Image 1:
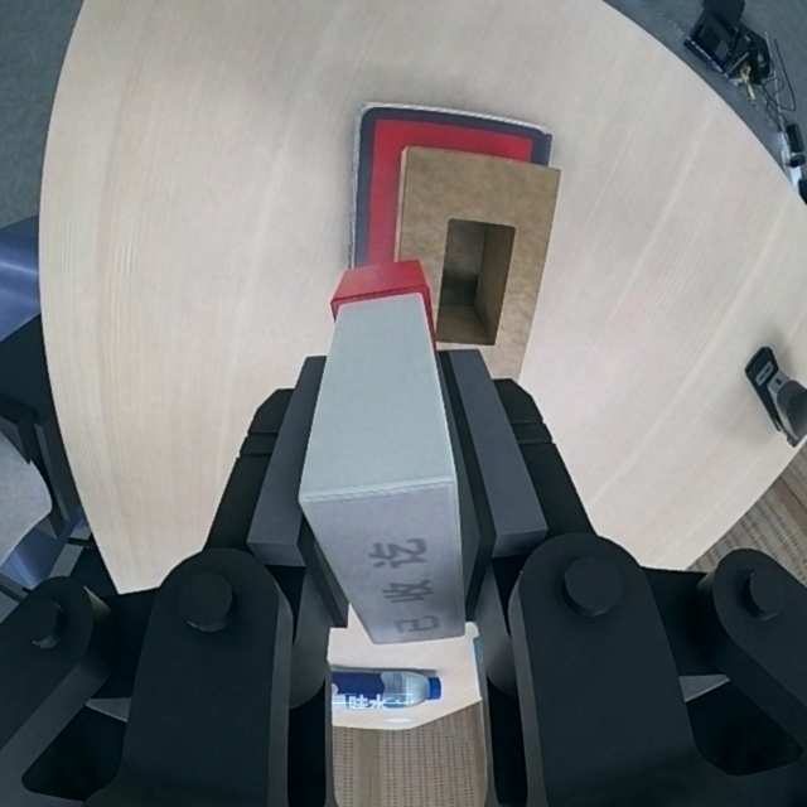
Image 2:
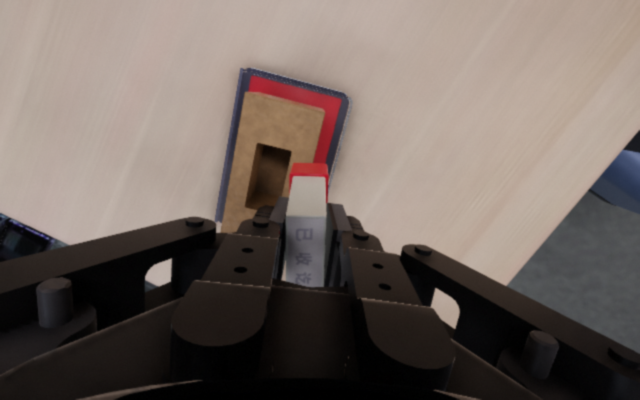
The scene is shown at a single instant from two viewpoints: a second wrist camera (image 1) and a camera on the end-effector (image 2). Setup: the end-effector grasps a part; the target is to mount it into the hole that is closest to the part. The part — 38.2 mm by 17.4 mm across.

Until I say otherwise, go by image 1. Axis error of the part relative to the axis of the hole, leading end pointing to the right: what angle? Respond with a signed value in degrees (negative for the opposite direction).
-1
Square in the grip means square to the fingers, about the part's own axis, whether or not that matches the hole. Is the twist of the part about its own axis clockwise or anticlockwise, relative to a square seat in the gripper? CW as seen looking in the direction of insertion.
anticlockwise
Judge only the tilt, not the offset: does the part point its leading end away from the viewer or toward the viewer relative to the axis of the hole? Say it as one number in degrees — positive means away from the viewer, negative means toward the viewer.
1
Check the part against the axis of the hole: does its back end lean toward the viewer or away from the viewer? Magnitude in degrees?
toward, 1°
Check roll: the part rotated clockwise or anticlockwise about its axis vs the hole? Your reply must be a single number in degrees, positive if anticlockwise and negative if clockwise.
12
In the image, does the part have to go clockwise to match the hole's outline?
Yes.
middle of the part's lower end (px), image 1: (393, 340)
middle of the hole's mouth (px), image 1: (474, 285)
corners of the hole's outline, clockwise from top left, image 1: (448, 218), (516, 226), (494, 346), (434, 342)
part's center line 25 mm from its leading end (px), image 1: (395, 395)
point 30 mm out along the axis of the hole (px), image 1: (496, 321)
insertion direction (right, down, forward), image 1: [-0.03, -0.57, 0.82]
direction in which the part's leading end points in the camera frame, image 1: [-0.03, -0.55, 0.84]
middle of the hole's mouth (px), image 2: (267, 179)
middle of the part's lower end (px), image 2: (309, 198)
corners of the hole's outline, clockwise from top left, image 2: (256, 142), (291, 151), (277, 214), (244, 207)
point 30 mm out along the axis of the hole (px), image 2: (260, 193)
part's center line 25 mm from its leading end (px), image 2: (308, 216)
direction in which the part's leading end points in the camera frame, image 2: [-0.01, -0.33, 0.95]
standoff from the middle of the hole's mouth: 35 mm
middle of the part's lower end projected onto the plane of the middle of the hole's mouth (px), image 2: (309, 181)
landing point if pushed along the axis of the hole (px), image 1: (392, 294)
